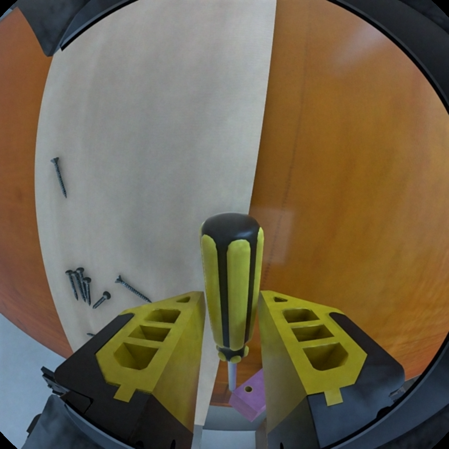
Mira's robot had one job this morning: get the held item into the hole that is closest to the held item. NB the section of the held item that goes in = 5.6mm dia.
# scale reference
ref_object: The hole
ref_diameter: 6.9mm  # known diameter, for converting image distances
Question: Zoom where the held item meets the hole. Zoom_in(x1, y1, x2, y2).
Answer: zoom_in(180, 340, 280, 440)
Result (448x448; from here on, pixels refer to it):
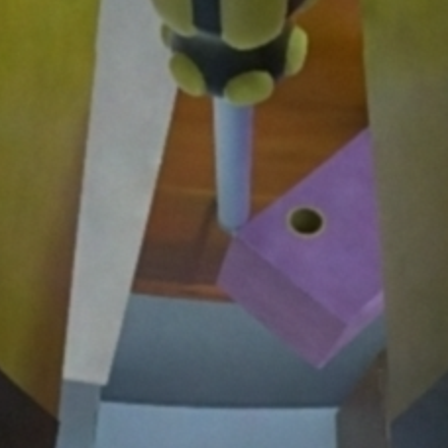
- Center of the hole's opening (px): (306, 221)
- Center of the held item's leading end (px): (233, 233)
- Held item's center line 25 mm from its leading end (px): (233, 193)
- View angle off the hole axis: 32.0 degrees
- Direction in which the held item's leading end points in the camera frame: [0.03, 0.89, 0.45]
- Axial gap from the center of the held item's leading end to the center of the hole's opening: 5 mm
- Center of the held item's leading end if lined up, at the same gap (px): (310, 211)
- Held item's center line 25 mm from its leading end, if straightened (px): (254, 172)
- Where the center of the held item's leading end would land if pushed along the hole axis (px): (230, 243)
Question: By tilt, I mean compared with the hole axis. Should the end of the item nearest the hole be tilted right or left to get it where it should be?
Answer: left
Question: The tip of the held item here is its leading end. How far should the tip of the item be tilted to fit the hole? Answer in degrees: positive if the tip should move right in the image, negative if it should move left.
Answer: -4.3°
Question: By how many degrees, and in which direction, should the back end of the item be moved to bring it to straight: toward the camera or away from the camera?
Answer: 13.2°, away from the camera
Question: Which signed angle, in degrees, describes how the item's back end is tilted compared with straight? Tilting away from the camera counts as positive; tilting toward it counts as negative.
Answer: -13.2°
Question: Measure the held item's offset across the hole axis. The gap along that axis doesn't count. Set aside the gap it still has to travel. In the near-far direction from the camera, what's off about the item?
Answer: It's too near the camera.
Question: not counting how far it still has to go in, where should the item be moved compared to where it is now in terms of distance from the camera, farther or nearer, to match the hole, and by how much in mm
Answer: farther, 11 mm
